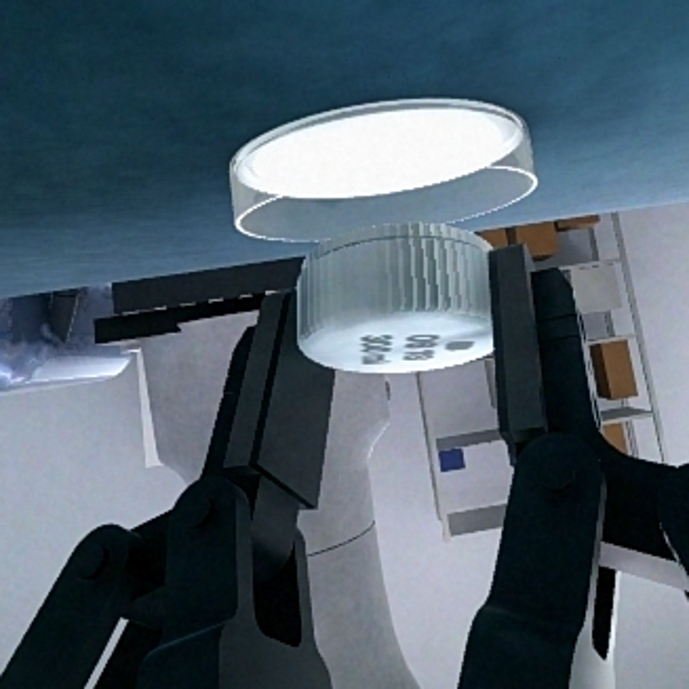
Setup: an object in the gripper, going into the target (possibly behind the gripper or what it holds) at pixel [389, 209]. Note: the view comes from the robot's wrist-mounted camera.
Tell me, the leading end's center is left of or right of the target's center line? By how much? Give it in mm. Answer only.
Right, 0.5 mm

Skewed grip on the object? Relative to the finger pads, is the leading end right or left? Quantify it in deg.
Left, 0.2 degrees

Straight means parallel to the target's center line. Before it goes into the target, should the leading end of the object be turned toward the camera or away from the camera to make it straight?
toward

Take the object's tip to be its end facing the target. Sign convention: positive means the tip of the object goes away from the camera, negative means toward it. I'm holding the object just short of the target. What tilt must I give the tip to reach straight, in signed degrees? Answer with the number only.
-16.3

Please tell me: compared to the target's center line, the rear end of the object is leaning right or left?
Left

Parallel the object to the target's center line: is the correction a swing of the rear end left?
No
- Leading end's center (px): (399, 264)
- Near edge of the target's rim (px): (383, 172)
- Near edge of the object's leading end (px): (396, 222)
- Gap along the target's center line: 11.0 mm
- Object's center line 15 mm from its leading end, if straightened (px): (410, 338)
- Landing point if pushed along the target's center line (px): (392, 212)
